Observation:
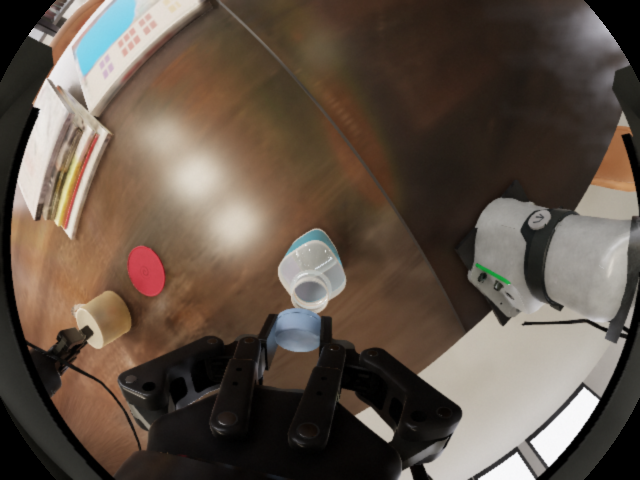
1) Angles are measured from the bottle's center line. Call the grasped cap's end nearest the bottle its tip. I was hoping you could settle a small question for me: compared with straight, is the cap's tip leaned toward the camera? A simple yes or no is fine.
Yes
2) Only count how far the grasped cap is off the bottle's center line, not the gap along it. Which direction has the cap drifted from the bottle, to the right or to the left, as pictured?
It has drifted to the left.
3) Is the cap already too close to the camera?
No
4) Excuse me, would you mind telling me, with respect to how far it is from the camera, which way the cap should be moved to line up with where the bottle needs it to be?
Nearer the camera
